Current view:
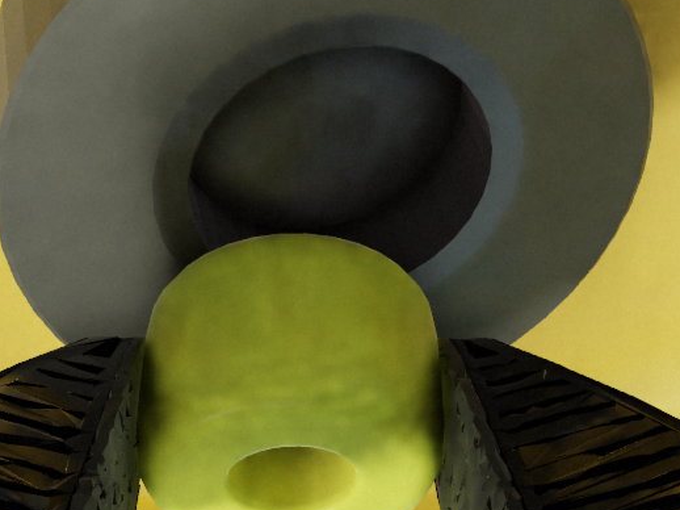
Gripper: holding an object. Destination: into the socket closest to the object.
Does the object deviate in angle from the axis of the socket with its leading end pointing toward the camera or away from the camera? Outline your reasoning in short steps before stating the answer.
Leading end at (292, 312)
10 mm back along its center line: (292, 398)
If it were straight, that would be at (312, 382)
The difference has a component of 11.7 px away from the camera
At about 7.64 px/mm, that's 11.7 / 7.64 = 1.5 mm
Its rear end leans asin(1.5 / 10) = 9° that way, so its leading end points toward the camera
So: toward
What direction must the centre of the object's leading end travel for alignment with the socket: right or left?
right
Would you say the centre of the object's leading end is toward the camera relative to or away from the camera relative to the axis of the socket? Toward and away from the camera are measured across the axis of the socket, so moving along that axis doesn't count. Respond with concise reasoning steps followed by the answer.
Leading end at (292, 312), socket at (344, 176)
Gap along the axis ≈ 5.6 mm
Pushed straight in, it lands at (282, 276)
Its miss has a component of 76.2 px away from the camera
Scale that way ≈ 7.76 px/mm
Offset = 76.2 / 7.76 = 9.8 mm
So: away
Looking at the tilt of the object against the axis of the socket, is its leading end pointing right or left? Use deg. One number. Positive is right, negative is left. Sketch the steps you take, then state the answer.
Leading end at (292, 312)
10 mm back along its center line: (292, 398)
If it were straight, that would be at (312, 382)
The difference has a component of 24.2 px left
At about 10.87 px/mm, that's 24.2 / 10.87 = 2.2 mm
Its rear end leans asin(2.2 / 10) = 13° that way, so its leading end points right
So: +13
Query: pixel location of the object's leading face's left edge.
(159, 331)
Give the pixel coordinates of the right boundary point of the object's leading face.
(426, 293)
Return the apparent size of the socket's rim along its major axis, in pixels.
310 px
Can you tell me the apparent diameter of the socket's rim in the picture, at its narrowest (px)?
242 px
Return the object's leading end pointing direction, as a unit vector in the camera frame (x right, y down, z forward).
[-0.10, -0.71, 0.69]
